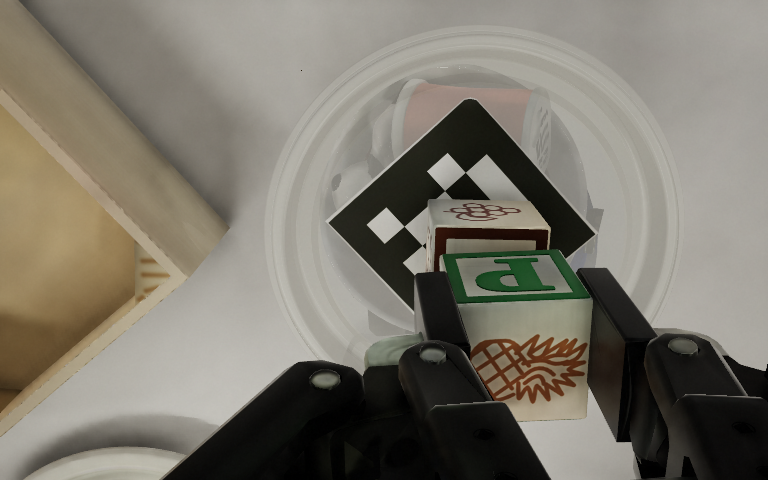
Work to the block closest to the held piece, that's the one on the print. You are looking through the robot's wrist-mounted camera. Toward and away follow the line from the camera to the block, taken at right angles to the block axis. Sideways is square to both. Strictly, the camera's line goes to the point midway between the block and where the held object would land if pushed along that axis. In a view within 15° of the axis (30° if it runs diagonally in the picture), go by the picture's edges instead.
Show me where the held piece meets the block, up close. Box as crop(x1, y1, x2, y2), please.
crop(400, 170, 680, 450)
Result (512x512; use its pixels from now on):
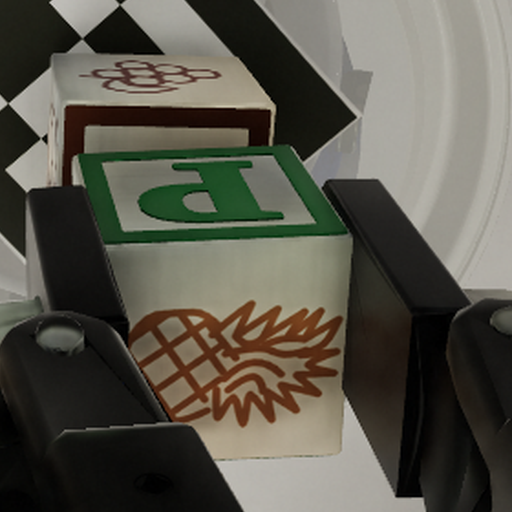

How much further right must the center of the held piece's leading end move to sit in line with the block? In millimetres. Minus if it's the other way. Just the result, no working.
-0.3

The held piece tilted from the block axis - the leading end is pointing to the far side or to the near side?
near side

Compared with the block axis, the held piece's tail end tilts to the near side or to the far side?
far side

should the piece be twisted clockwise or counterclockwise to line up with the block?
clockwise

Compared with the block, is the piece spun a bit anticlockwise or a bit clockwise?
anticlockwise

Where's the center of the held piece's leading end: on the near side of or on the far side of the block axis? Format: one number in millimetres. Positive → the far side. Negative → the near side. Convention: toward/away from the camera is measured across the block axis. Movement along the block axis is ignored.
5.0

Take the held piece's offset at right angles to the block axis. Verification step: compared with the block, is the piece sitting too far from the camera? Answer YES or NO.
YES

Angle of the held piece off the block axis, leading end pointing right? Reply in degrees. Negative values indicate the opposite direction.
0

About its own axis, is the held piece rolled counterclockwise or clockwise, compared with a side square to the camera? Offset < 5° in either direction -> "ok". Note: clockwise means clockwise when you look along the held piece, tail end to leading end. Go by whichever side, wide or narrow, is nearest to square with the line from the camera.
clockwise

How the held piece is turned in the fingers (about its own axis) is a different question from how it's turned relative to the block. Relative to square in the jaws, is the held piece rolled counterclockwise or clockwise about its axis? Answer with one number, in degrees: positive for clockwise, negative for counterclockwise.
-1

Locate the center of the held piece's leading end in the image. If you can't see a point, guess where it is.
[180, 248]

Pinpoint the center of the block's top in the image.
[162, 205]

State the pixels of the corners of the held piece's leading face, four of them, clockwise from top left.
[71, 151], [293, 142], [283, 339], [73, 348]

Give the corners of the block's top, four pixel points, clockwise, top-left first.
[59, 99], [278, 104], [261, 306], [51, 301]

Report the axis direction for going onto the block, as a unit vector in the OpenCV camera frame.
[0.01, -0.28, 0.96]

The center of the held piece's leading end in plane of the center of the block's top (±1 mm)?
no

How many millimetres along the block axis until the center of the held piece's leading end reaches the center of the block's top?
4.7 mm

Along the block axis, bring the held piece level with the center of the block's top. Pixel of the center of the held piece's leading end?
[176, 235]

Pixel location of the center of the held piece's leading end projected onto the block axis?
[166, 216]
